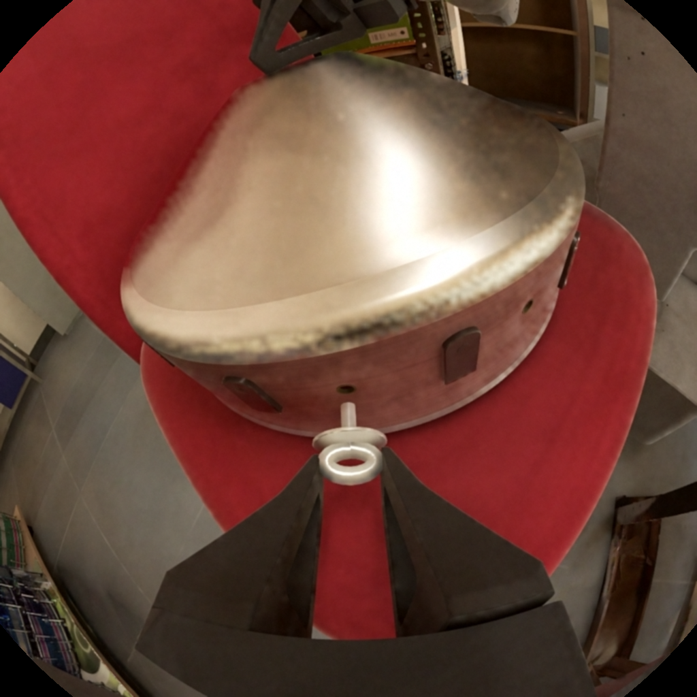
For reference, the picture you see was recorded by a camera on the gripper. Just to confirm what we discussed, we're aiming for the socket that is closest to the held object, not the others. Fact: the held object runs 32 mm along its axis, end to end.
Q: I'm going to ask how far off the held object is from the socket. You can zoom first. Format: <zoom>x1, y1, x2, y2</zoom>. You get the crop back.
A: <zoom>290, 350, 440, 500</zoom>
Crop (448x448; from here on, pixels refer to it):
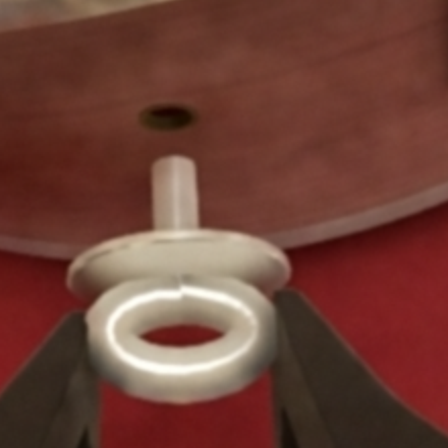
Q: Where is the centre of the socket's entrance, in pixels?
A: (168, 119)
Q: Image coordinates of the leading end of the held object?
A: (173, 166)
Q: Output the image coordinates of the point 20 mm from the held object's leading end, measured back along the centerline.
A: (180, 309)
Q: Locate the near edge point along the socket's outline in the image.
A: (167, 108)
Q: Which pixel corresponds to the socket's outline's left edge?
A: (144, 120)
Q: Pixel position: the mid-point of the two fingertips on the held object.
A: (183, 337)
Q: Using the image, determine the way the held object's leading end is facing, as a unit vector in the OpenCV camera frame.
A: [-0.04, -0.77, 0.63]
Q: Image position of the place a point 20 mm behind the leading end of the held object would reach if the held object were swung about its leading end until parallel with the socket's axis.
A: (182, 314)
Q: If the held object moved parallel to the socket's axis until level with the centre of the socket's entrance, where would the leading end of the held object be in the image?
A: (170, 128)
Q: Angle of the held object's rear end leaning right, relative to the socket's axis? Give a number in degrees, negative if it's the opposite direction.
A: -1
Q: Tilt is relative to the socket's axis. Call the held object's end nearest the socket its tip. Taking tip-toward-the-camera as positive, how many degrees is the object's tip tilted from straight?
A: -6 degrees
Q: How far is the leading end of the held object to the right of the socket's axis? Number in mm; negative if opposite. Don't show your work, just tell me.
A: 0
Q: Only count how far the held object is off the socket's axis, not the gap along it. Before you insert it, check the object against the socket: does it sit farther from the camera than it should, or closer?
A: Farther
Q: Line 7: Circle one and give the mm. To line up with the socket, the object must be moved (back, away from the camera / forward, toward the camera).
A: Forward, toward the camera, 3 mm
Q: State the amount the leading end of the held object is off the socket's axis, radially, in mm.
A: 3
